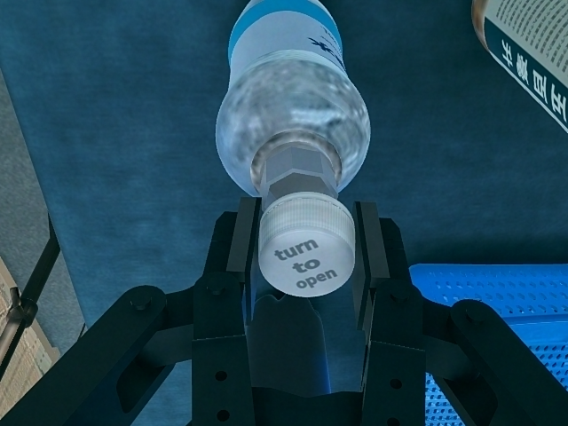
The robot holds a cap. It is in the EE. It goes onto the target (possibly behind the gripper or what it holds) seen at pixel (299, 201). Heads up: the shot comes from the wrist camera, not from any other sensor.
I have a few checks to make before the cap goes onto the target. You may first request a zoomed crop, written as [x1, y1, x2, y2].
[190, 140, 370, 320]
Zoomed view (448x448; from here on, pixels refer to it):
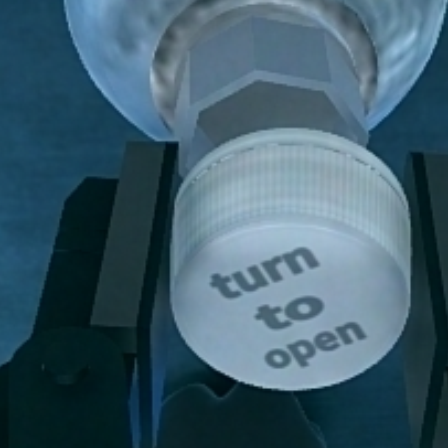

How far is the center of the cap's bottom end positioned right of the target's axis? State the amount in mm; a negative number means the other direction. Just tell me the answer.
+1.4

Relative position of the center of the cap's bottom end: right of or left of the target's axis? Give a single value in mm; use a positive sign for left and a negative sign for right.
-1.4

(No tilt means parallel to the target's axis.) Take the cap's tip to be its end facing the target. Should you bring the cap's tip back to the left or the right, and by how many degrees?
The left, 4°

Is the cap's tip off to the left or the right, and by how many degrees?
The right, 4°

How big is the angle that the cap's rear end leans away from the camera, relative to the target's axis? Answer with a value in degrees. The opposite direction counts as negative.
0

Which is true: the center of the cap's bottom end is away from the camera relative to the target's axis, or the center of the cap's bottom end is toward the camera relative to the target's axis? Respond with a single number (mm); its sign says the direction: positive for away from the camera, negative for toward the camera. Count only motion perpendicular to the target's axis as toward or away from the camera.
+8.5
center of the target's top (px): (272, 151)
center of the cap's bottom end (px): (290, 223)
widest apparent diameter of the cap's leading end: 237 px
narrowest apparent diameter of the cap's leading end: 184 px
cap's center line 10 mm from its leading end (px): (290, 273)
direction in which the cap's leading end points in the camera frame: [0.04, -0.60, 0.80]
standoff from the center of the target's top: 4.8 mm
